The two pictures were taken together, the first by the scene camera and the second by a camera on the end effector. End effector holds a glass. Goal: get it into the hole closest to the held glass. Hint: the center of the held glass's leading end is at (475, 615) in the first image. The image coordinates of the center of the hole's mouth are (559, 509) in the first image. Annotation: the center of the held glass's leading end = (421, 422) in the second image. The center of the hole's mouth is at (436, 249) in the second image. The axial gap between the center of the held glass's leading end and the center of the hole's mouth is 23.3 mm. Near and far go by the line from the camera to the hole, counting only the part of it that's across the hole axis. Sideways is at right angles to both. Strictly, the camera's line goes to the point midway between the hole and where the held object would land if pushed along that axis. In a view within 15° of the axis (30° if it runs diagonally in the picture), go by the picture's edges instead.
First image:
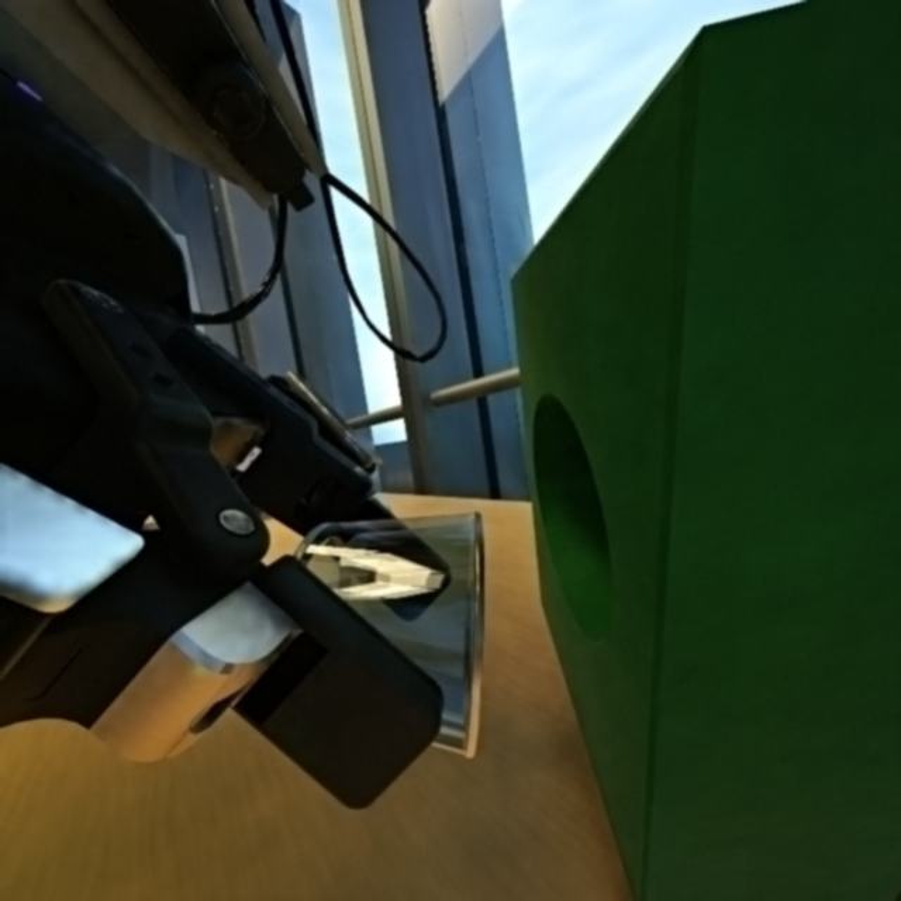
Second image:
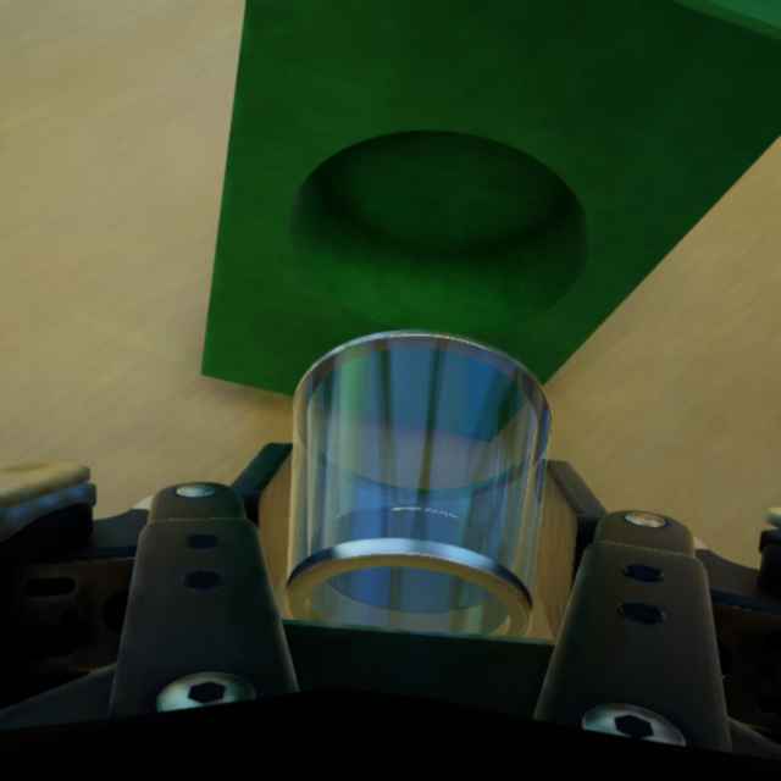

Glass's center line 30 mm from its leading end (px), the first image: (353, 606)
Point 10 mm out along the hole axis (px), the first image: (516, 514)
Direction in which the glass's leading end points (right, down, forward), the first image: [1.00, 0.06, -0.04]
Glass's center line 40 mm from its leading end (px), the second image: (406, 617)
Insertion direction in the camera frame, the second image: [0.11, -0.86, 0.50]
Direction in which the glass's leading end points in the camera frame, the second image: [0.08, -0.74, 0.67]
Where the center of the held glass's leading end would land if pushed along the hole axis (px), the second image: (432, 323)
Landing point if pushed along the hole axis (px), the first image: (573, 605)
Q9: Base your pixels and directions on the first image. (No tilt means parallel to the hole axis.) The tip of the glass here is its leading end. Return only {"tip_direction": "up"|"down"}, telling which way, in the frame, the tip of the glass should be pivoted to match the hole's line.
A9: {"tip_direction": "up"}
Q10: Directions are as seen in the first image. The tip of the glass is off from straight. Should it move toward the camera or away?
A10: toward
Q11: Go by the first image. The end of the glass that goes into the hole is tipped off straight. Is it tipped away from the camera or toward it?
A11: away
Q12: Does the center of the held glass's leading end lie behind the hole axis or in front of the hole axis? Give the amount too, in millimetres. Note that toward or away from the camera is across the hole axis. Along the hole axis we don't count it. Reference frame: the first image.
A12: Behind, 9.1 mm
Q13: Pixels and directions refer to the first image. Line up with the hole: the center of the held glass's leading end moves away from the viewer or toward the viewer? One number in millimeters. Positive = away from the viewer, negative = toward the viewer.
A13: -9.1
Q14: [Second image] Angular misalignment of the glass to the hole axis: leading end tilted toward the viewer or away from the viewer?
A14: Away
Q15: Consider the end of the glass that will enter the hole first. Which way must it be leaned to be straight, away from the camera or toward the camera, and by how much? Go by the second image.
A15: Toward the camera, 12°
